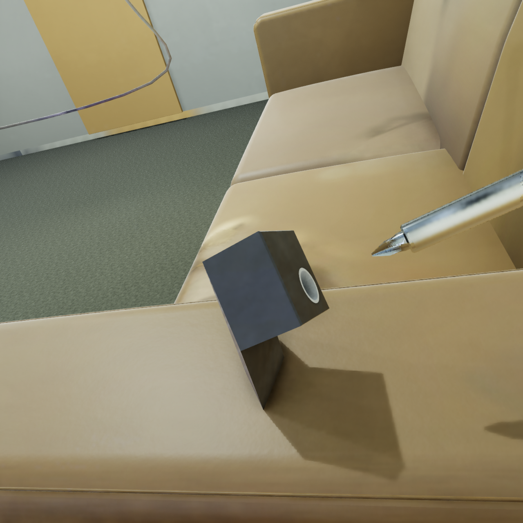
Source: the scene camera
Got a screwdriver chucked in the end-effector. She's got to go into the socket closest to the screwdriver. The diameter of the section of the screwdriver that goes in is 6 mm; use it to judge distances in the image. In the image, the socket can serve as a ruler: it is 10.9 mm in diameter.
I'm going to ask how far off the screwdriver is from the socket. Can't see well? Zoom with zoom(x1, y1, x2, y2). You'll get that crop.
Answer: zoom(200, 120, 480, 400)
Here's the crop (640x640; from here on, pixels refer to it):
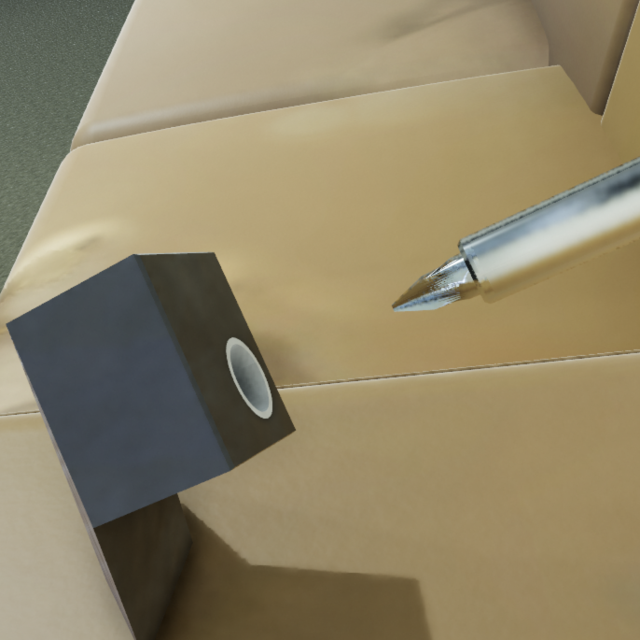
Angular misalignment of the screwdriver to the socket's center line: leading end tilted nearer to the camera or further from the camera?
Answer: Nearer
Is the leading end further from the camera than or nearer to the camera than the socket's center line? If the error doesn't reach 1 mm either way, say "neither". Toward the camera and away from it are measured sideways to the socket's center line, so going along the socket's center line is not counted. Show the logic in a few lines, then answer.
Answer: Leading end at (393, 308), socket at (249, 377)
Gap along the axis ≈ 24.4 mm
Pushed straight in, it lands at (239, 379)
Its miss has a component of 10.1 px nearer to the camera
Scale that way ≈ 2.38 px/mm
Offset = 10.1 / 2.38 = 4.2 mm
So: Nearer
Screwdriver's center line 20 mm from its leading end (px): (537, 243)
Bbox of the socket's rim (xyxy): [230, 344, 268, 411]
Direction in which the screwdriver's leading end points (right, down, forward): [-0.85, 0.41, 0.33]
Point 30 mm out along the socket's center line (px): (437, 291)
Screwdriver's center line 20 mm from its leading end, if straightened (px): (537, 241)
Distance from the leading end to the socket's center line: 4.3 mm
